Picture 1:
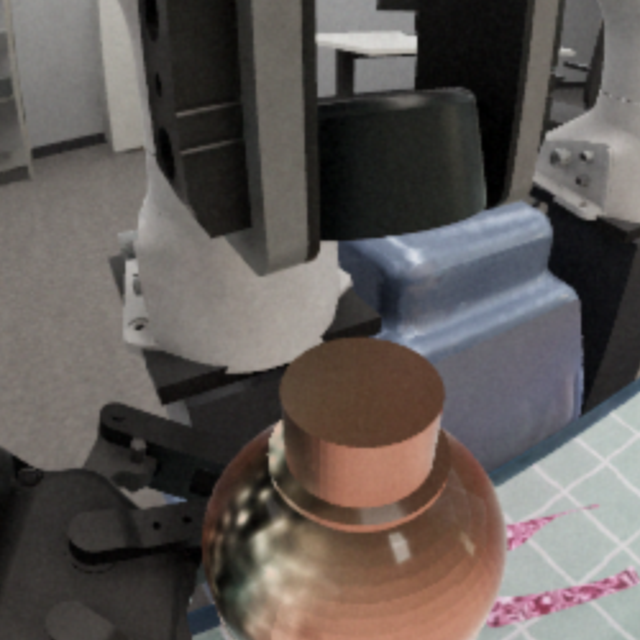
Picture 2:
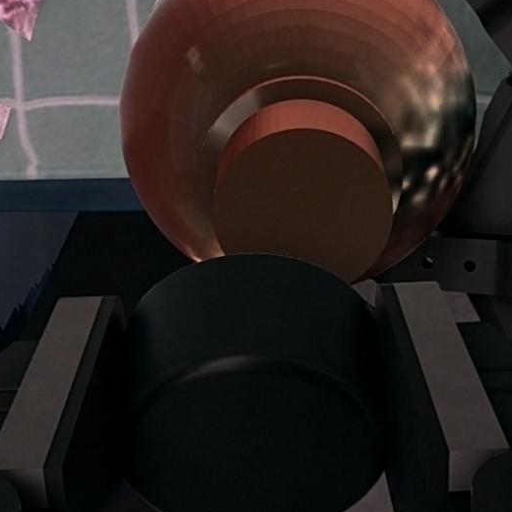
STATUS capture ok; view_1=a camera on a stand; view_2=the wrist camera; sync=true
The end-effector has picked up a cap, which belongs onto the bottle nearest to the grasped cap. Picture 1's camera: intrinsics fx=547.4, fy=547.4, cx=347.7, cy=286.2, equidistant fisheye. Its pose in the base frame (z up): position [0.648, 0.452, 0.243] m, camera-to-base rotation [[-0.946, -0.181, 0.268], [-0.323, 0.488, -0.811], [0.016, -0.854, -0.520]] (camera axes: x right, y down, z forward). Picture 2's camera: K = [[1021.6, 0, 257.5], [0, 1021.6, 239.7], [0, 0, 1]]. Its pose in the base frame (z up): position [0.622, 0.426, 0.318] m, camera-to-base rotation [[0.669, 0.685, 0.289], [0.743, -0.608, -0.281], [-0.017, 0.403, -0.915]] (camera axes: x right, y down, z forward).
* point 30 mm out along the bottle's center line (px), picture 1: (369, 200)
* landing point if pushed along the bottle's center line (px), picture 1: (372, 346)
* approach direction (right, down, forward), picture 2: [0.02, -0.40, 0.92]
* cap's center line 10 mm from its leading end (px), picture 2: (252, 413)
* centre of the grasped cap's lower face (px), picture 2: (252, 350)
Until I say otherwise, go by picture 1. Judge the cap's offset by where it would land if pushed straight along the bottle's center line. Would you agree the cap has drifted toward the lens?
No
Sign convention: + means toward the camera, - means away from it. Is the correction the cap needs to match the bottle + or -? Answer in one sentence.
The correction is +.
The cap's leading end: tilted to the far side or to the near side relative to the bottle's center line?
near side
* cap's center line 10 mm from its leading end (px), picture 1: (370, 143)
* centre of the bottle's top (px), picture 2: (302, 214)
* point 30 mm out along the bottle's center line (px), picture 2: (309, 317)
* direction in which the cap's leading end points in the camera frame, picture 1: [0.13, 0.94, 0.32]
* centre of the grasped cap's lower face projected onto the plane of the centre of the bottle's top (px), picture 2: (256, 264)
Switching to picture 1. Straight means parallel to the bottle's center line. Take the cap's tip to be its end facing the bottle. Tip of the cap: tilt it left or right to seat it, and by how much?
Left by 9°
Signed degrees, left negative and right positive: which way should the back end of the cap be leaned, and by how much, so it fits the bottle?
+9°
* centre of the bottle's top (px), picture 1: (362, 386)
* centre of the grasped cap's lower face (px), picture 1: (379, 212)
